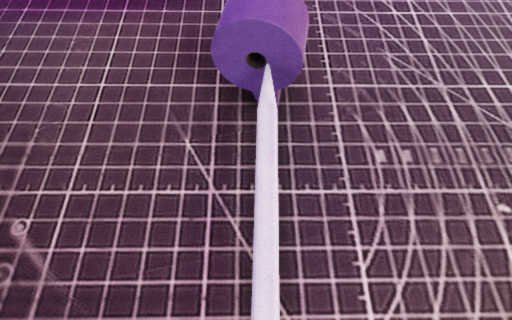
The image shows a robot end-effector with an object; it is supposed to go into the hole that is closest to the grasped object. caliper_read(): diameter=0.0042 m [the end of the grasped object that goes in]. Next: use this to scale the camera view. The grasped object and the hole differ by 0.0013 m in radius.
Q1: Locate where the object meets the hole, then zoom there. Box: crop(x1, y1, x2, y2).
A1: crop(220, 20, 320, 120)
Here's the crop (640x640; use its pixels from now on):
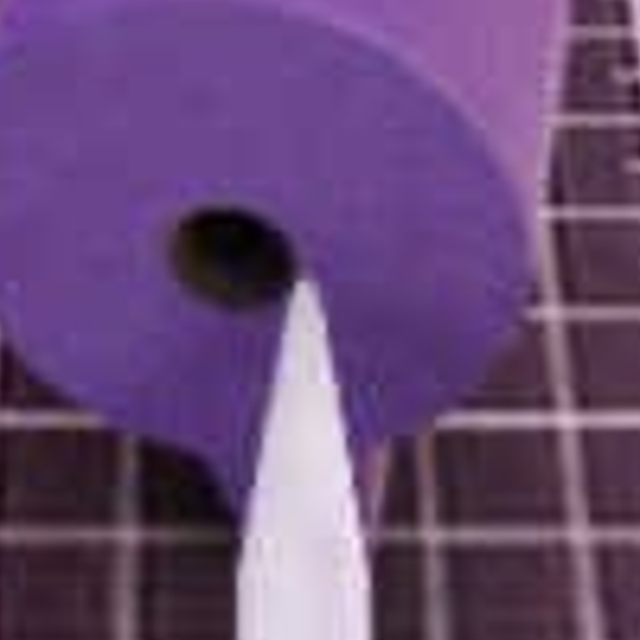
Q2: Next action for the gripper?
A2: Tilt the object's rear end 9 degrees left, pivoting on its leading end. Shift the object 4 mm left. Then push it straight in.
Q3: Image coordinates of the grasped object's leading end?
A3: [305, 284]
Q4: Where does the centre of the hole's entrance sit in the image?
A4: [231, 260]
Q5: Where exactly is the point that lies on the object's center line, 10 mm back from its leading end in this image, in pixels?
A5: [304, 434]
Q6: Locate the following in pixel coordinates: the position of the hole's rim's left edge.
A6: [168, 244]
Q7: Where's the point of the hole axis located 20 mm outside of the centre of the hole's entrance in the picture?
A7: [158, 554]
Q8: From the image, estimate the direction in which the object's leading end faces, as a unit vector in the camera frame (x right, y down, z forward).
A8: [0.02, -0.90, 0.44]
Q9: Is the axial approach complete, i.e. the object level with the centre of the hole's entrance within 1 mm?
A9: Yes
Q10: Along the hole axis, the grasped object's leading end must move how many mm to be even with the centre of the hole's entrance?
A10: 1 mm
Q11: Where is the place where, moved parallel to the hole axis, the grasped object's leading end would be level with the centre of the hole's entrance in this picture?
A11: [307, 274]
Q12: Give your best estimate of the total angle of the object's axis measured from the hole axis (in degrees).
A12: 9
